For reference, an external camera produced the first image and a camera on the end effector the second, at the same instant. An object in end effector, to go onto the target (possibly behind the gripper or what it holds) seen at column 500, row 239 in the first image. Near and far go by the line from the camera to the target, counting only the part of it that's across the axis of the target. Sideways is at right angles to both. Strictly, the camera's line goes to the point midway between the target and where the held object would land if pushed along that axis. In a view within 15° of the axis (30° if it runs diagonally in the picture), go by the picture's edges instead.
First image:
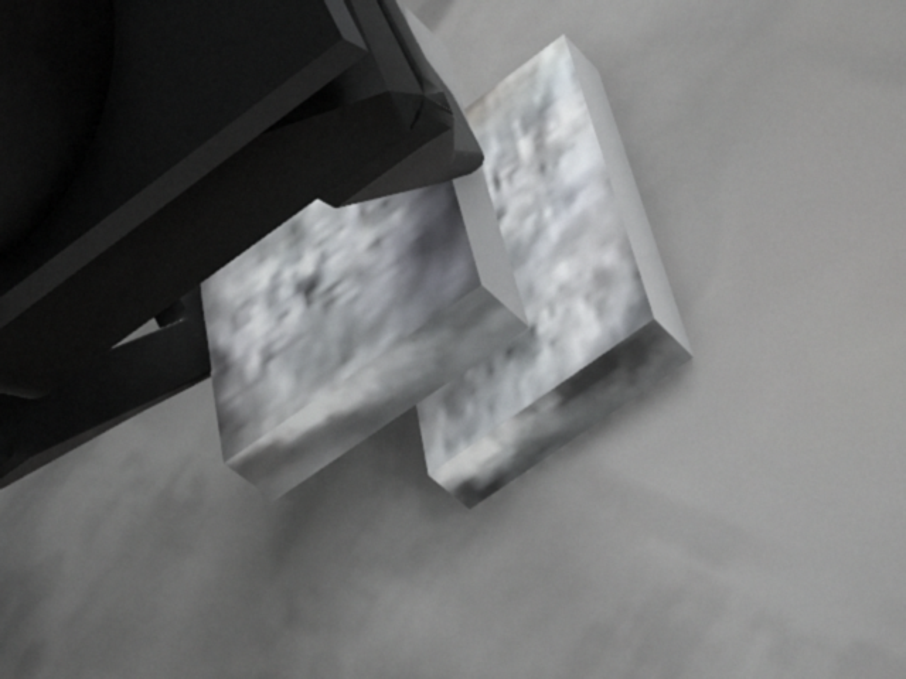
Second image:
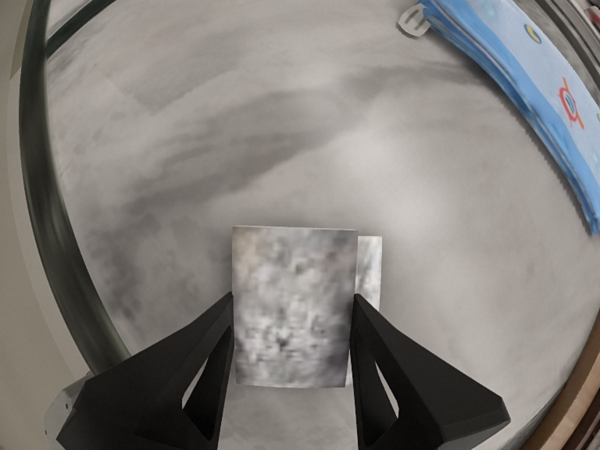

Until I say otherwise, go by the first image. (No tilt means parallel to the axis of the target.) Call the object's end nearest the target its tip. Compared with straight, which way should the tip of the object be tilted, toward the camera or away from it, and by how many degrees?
Toward the camera, 5.1°
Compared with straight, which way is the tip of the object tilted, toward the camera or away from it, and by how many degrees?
Away from the camera, 5.1°
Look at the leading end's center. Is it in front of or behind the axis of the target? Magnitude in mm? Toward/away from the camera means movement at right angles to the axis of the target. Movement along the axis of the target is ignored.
behind, 13.8 mm
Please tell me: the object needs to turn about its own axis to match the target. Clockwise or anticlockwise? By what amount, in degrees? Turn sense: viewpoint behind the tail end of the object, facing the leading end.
anticlockwise, 0.5°
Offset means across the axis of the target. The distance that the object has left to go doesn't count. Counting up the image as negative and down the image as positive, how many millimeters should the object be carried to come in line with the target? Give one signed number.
-17.8 mm
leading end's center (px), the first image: (364, 262)
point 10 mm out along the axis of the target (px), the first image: (462, 202)
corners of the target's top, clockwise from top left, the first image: (374, 175), (565, 31), (656, 318), (426, 477)
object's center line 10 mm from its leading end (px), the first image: (326, 229)
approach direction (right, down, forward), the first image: [0.62, 0.56, 0.55]
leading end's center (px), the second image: (293, 307)
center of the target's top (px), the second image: (337, 317)
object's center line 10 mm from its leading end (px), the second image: (292, 315)
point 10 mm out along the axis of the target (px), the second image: (339, 323)
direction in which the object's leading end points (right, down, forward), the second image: [-0.01, -0.03, 1.00]
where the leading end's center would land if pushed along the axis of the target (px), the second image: (293, 303)
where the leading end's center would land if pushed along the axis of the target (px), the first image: (394, 289)
